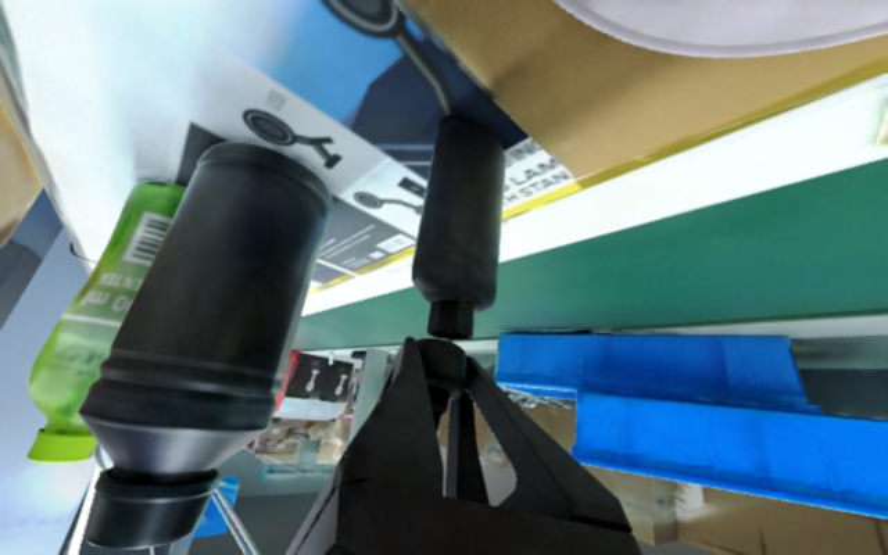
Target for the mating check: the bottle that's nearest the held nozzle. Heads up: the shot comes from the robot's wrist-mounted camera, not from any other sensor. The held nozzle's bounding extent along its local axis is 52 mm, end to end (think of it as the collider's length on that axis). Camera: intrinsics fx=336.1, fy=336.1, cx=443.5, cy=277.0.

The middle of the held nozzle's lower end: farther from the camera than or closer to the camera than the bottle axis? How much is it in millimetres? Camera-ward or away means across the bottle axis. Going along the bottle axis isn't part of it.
Hard to tell from this view: somewhere between 8 mm closer and 6 mm farther. A closer look or another angle would help.
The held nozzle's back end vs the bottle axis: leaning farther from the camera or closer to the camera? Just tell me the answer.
Closer
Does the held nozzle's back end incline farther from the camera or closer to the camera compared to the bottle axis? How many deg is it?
Closer, 20°
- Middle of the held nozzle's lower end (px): (436,353)
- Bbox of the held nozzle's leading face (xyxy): [406, 337, 466, 367]
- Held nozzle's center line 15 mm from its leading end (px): (432,386)
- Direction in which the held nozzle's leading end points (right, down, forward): [0.10, -0.75, 0.65]
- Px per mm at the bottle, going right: 2.2
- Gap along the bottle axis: 8 mm
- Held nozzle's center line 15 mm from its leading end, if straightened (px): (431,389)
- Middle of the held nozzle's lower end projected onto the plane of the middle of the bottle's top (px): (438,334)
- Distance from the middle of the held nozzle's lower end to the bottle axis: 5 mm
